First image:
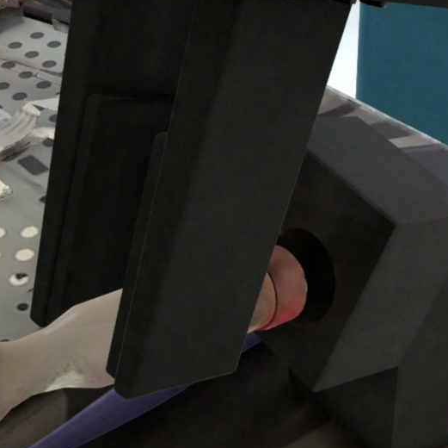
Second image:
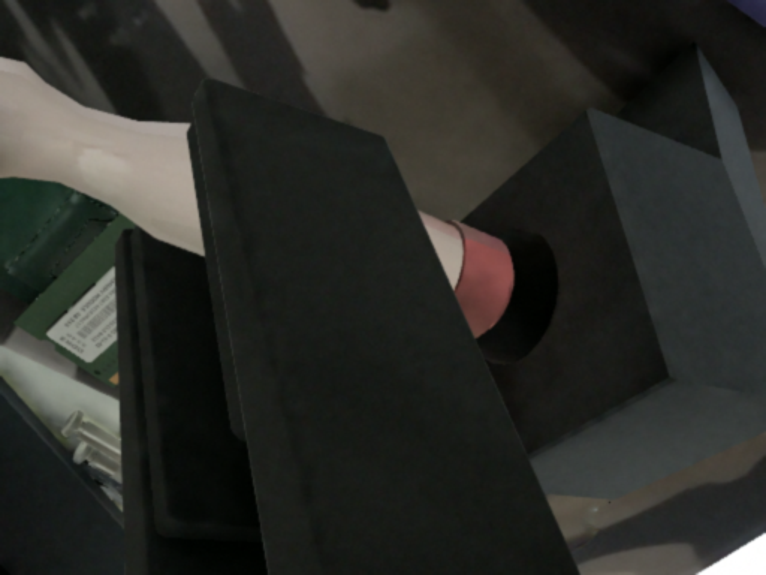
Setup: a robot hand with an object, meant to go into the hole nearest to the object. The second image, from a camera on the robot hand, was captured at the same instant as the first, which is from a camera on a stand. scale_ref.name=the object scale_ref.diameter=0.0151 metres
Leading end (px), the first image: (284, 280)
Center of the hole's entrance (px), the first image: (296, 277)
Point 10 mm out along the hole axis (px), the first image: (261, 284)
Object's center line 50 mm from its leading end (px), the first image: (64, 354)
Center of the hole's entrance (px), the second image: (508, 295)
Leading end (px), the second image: (486, 291)
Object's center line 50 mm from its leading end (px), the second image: (136, 167)
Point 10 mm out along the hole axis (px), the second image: (452, 282)
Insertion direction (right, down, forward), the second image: [0.83, 0.18, 0.53]
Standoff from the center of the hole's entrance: 4 mm
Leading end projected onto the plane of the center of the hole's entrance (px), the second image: (507, 296)
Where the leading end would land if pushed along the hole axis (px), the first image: (297, 278)
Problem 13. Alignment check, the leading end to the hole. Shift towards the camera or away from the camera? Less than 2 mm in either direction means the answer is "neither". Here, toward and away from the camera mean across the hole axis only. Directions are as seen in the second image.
neither
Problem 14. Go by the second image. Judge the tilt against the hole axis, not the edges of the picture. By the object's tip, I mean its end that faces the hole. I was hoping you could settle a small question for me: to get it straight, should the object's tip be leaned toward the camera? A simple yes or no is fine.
No
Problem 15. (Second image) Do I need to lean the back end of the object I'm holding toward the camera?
Yes.
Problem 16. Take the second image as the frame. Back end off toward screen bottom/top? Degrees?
Toward screen top, 5.5°
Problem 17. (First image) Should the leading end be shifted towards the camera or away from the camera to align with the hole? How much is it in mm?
0 mm
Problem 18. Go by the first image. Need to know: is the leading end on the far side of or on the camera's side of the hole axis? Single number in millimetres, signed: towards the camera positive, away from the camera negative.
0
